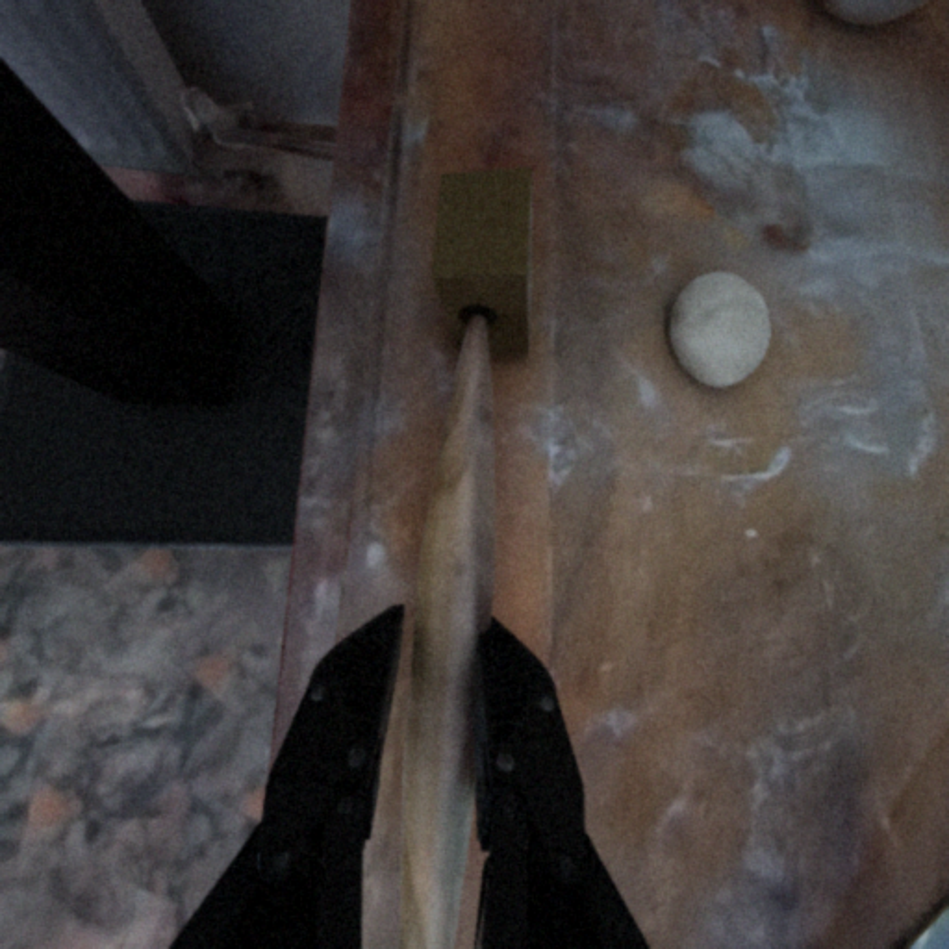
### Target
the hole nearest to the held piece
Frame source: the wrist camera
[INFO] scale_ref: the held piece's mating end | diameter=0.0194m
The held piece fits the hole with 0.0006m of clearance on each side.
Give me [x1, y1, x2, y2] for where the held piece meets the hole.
[350, 220, 570, 440]
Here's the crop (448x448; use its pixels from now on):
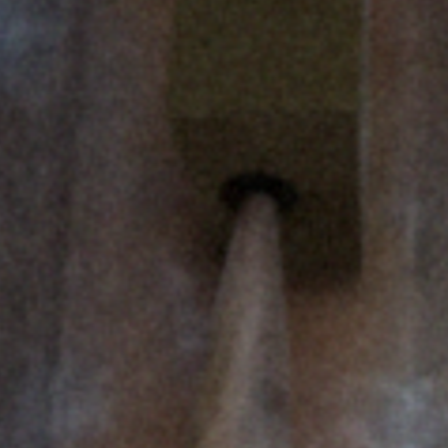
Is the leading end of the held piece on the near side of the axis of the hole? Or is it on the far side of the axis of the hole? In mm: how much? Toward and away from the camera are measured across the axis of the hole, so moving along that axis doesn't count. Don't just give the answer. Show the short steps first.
Leading end at (258, 198), hole at (259, 197)
Gap along the axis ≈ 2.0 mm
Pushed straight in, it lands at (259, 191)
Its miss has a component of 6.1 px to the near side
Scale that way ≈ 2.34 px/mm
Offset = 6.1 / 2.34 = 2.6 mm
=> near side, 2.6 mm
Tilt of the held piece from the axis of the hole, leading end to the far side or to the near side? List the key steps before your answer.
If it were straight, the held piece would be seen about 58° from end-on
It's seen about 54° from end-on
Its rear end leans 58 - 54 = 4° to the near side, so its leading end points to the far side
=> far side
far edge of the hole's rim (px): (257, 220)
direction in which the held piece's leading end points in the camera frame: [0.07, -0.97, 0.23]
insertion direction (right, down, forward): [0.07, -0.98, 0.18]
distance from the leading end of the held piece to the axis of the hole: 2.6 mm
